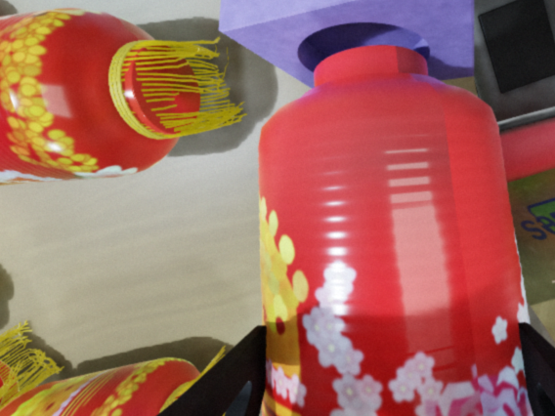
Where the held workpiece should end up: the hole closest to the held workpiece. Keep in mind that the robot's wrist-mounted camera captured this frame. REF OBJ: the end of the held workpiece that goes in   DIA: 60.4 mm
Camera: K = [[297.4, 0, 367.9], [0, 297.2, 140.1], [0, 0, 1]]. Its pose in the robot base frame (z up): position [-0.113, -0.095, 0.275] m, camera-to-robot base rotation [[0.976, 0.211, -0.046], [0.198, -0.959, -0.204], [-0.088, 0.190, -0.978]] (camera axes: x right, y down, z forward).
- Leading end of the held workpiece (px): (370, 71)
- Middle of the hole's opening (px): (364, 59)
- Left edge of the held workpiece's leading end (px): (314, 75)
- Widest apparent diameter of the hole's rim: 133 px
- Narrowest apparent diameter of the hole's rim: 60 px
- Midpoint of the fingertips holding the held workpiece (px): (388, 336)
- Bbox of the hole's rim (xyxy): [297, 22, 429, 82]
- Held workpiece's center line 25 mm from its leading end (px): (374, 119)
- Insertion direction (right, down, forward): [-0.01, -0.99, 0.17]
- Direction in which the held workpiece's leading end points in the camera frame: [-0.08, -0.98, 0.17]
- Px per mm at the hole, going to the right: 2.1
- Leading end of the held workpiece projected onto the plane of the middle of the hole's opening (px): (370, 65)
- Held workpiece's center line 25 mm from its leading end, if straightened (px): (371, 119)
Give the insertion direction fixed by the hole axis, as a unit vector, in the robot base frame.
[-0.23, 0.91, -0.35]
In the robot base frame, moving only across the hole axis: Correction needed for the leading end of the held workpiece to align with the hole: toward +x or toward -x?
-x
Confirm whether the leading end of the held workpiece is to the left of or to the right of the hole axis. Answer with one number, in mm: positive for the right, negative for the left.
3.0
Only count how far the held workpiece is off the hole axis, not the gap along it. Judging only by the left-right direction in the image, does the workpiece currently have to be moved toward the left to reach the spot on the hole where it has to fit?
Yes
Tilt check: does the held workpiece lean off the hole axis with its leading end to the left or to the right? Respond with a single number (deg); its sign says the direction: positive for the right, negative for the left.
-4
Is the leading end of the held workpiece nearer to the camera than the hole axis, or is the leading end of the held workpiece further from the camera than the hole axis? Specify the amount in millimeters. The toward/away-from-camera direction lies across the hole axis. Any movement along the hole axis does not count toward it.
7.8 mm further
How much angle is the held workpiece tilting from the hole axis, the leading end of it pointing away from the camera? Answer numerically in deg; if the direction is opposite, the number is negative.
0
